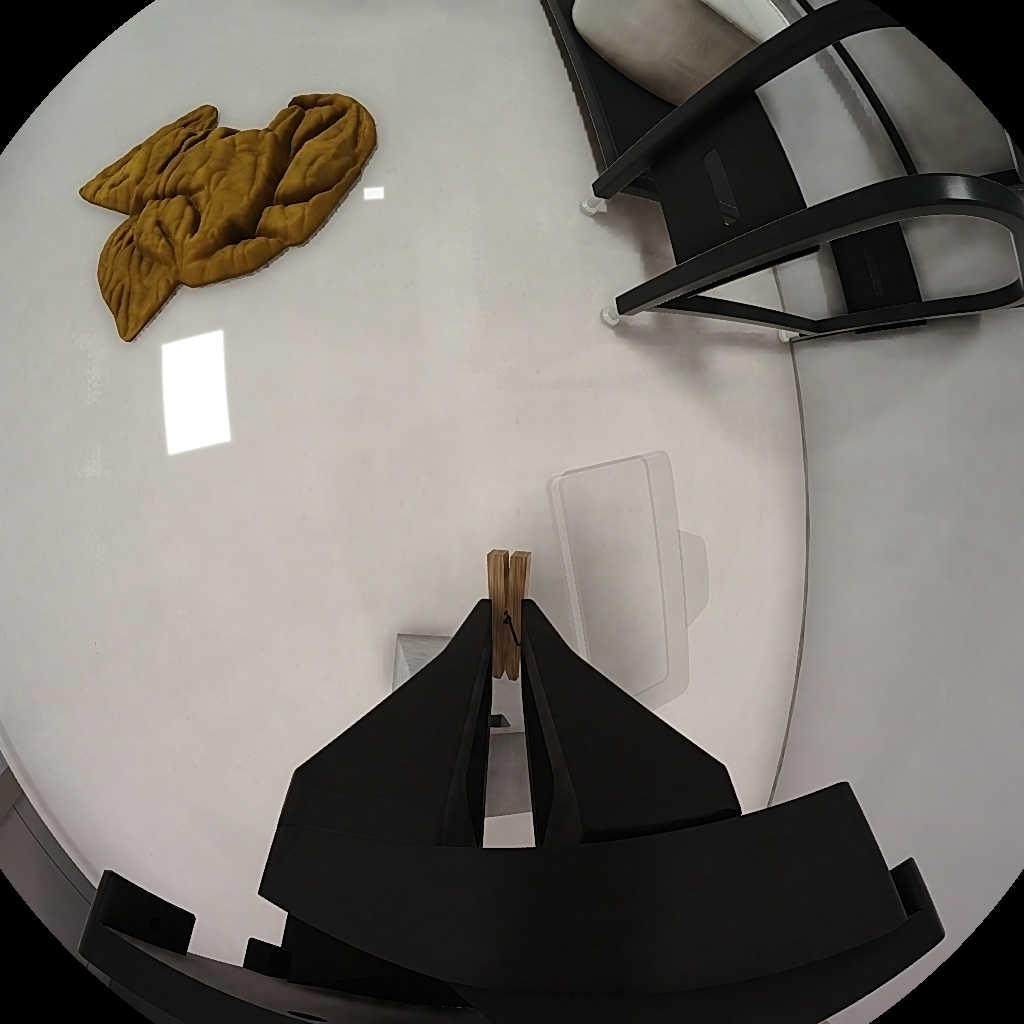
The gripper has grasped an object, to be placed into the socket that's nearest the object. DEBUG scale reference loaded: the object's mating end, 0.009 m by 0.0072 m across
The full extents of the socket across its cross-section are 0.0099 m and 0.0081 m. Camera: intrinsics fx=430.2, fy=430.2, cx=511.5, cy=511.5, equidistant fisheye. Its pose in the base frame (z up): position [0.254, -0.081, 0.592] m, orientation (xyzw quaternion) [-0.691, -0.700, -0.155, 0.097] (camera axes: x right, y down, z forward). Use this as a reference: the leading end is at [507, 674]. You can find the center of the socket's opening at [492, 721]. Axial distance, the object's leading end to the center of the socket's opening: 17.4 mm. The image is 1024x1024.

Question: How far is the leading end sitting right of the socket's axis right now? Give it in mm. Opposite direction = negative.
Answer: 2.1

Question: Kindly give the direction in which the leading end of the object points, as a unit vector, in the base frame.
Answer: [1.00, 0.03, -0.06]

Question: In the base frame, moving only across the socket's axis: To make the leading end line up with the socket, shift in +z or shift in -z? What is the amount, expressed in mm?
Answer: 2.3 mm -z

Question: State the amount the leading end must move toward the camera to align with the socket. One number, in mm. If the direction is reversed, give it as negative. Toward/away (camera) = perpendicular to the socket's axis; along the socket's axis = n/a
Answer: -1.6

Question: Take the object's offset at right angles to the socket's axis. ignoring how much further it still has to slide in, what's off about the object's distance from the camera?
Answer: it's too close

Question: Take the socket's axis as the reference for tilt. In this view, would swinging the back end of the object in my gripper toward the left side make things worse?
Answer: Yes

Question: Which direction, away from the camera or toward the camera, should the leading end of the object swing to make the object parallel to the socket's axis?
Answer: toward

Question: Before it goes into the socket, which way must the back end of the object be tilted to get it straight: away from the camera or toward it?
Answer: The back end must be tilted 7° away from the camera.

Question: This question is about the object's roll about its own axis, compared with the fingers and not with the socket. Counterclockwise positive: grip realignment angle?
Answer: +13°

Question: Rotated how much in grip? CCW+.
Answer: -13°

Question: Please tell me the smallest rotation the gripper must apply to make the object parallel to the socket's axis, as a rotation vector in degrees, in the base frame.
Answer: [0, -3, -9]

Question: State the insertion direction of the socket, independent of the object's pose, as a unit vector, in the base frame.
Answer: [0.99, -0.14, 0.00]

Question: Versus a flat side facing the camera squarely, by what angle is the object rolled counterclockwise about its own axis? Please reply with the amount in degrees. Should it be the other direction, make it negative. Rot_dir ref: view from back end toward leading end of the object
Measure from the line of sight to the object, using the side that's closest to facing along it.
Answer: -12

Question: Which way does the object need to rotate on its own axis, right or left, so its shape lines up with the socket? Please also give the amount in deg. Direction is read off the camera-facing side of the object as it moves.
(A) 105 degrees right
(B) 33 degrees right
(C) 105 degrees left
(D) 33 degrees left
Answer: B

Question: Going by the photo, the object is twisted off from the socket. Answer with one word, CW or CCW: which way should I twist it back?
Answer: CCW
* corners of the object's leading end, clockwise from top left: [496, 667], [522, 671], [518, 681], [490, 678]
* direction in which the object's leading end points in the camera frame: [-0.02, 0.99, 0.14]
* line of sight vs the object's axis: 60 degrees
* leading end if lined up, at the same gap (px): [500, 671]
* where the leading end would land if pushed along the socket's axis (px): [498, 724]
